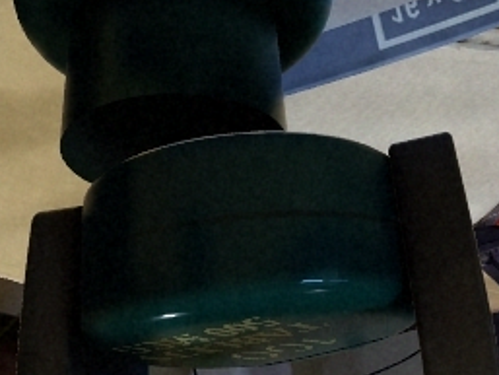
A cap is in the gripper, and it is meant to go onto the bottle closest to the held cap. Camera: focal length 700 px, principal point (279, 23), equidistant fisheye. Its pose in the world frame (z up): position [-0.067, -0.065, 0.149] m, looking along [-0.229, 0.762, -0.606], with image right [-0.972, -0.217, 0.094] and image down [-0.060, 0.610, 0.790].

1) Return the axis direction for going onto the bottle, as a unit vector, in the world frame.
[0.00, 0.00, -1.00]
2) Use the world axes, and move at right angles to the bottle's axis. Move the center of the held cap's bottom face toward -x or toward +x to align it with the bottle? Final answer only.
+x
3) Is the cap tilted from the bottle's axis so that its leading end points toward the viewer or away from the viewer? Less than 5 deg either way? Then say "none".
none
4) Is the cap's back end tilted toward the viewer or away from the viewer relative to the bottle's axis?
Away
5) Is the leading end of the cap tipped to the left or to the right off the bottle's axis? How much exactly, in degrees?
1 deg left
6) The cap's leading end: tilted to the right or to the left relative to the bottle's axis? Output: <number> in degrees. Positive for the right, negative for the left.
-1
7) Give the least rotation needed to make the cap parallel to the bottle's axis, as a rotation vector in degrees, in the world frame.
[1, 1, 0]
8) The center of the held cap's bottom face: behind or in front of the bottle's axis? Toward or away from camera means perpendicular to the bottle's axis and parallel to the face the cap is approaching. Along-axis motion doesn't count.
In front
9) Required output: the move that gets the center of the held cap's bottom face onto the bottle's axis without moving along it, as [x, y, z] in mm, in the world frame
[7.9, 5.5, 0.0]
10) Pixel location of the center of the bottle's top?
(174, 154)
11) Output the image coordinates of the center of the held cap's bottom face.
(244, 202)
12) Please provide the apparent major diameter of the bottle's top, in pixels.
230
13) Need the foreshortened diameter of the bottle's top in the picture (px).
106
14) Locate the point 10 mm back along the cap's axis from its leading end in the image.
(251, 279)
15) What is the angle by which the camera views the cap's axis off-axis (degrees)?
69
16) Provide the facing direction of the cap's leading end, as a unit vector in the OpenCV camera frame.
[-0.11, -0.81, 0.58]
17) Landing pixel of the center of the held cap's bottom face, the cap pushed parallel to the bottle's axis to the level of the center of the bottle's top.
(239, 137)
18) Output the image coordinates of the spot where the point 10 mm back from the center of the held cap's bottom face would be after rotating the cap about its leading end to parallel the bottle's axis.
(250, 279)
